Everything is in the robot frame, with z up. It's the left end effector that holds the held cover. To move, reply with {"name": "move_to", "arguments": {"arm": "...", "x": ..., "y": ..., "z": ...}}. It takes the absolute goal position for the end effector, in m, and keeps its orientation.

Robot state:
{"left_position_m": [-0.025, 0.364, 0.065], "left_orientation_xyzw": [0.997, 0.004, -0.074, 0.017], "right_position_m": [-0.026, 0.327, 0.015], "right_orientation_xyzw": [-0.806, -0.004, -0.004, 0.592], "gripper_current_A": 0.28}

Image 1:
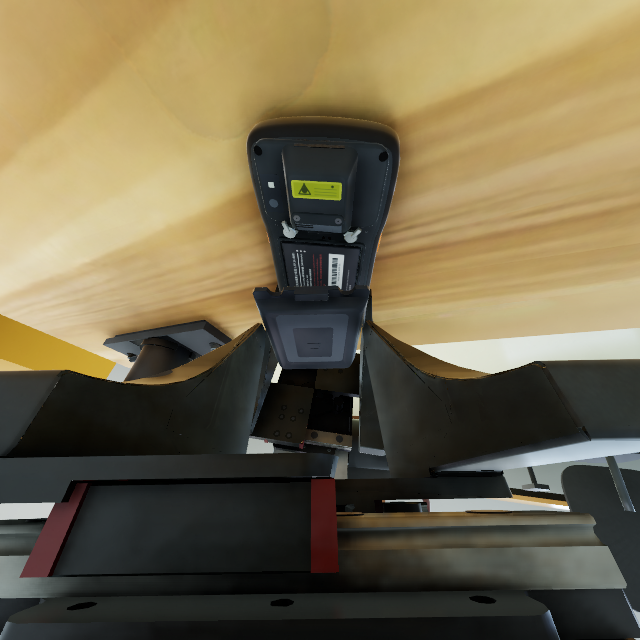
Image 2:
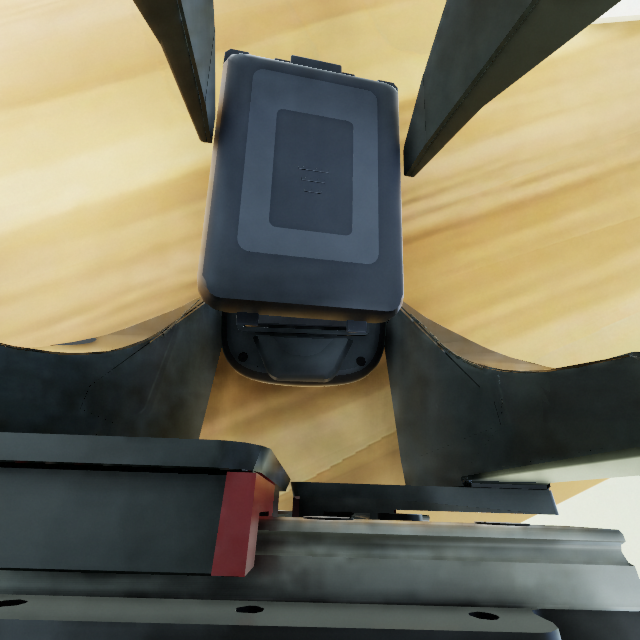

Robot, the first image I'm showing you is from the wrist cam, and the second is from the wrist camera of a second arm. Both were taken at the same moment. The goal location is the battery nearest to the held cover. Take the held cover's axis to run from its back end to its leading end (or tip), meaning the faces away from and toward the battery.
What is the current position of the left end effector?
[-0.025, 0.364, 0.065]
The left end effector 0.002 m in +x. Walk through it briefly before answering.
Now at [-0.025, 0.364, 0.065]
Move by [0.002, 0.000, 0.000]
x: -0.025 + 0.002 = -0.023
y: 0.364 + 0.000 = 0.364
z: 0.065 + 0.000 = 0.065
So: {"name": "move_to", "arguments": {"arm": "left", "x": -0.023, "y": 0.364, "z": 0.065}}
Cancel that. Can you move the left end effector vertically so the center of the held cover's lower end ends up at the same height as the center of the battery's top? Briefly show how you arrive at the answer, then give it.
Now at [-0.025, 0.364, 0.065]
Move by [0.000, 0.000, -0.039]
x: -0.025 + 0.000 = -0.025
y: 0.364 + 0.000 = 0.364
z: 0.065 - 0.039 = 0.026
So: {"name": "move_to", "arguments": {"arm": "left", "x": -0.025, "y": 0.364, "z": 0.026}}
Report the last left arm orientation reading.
[0.997, 0.004, -0.074, 0.017]
